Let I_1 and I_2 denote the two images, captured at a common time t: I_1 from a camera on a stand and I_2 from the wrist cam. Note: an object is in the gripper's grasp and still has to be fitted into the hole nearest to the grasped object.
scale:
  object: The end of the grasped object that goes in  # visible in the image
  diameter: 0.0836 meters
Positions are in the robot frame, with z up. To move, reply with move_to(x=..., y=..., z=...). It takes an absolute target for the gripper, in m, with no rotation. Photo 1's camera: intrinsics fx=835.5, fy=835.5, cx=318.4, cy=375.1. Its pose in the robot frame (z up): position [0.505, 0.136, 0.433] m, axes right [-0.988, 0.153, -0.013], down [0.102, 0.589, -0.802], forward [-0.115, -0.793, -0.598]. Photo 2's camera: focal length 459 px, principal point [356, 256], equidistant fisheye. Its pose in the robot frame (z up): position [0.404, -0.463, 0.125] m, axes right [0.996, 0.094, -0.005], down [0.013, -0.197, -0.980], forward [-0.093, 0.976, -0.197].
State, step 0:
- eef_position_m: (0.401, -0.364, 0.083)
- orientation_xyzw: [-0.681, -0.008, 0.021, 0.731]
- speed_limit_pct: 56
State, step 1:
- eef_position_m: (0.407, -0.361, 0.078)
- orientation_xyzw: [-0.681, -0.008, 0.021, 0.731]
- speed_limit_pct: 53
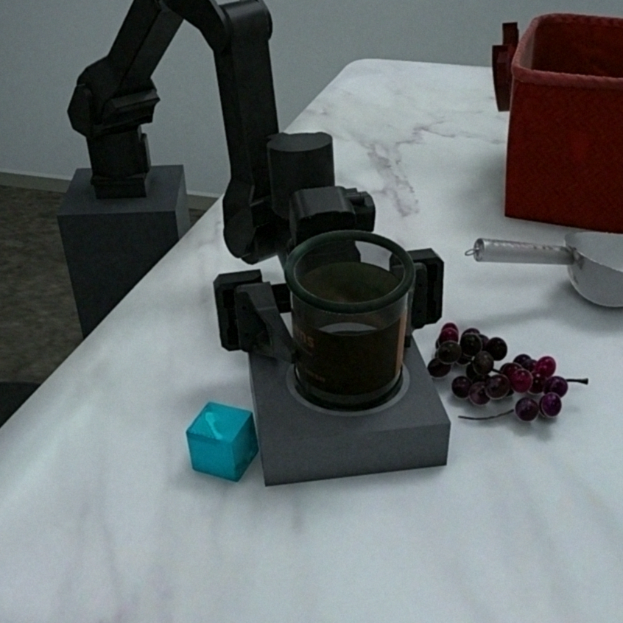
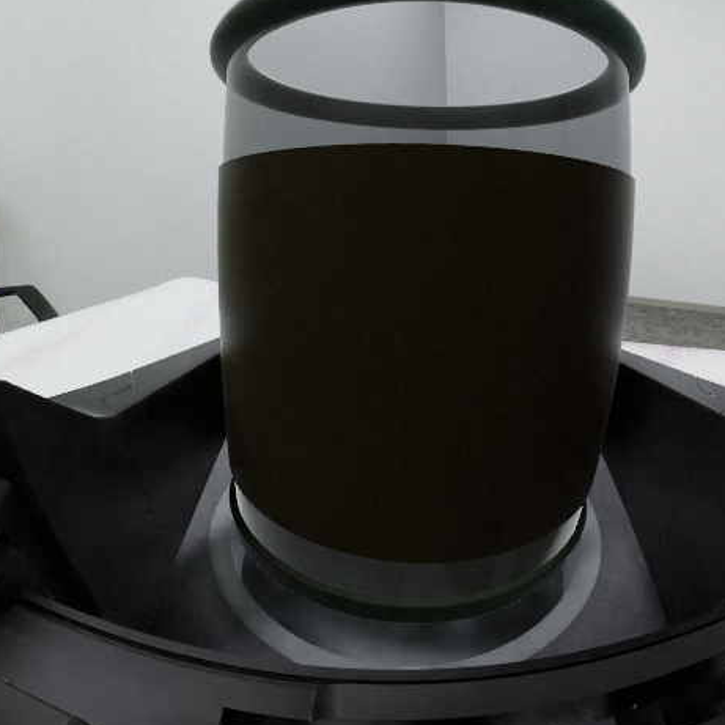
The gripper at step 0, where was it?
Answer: (0.401, -0.364, 0.083)
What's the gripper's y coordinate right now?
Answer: -0.361
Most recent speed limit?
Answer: 53%
